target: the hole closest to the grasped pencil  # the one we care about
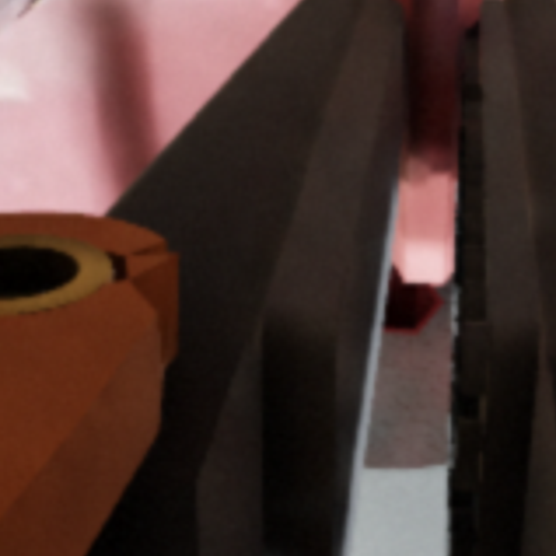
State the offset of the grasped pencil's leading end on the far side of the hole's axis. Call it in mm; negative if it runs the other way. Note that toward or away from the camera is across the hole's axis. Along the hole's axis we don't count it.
3.7
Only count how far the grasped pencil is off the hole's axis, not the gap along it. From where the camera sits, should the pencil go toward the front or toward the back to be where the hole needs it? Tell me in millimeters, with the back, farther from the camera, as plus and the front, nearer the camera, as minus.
-3.7 mm
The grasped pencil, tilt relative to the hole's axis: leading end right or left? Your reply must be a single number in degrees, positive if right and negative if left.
0.3
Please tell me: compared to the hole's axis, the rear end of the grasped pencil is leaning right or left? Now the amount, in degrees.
left, 0.3°
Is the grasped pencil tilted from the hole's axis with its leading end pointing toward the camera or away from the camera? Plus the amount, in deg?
away, 0.4°
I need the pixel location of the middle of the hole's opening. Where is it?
(395, 299)
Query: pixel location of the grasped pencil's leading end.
(425, 258)
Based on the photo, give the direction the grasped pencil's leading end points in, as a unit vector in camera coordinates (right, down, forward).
[-0.05, 0.61, 0.79]
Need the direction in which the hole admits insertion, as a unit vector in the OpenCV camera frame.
[-0.06, 0.62, 0.78]
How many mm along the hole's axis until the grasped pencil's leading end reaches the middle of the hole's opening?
2.3 mm
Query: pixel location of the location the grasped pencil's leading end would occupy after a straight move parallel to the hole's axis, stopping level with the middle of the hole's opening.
(425, 271)
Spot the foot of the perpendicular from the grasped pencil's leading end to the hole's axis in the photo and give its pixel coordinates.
(395, 285)
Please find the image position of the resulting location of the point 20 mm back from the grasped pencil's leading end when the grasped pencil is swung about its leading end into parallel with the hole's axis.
(432, 120)
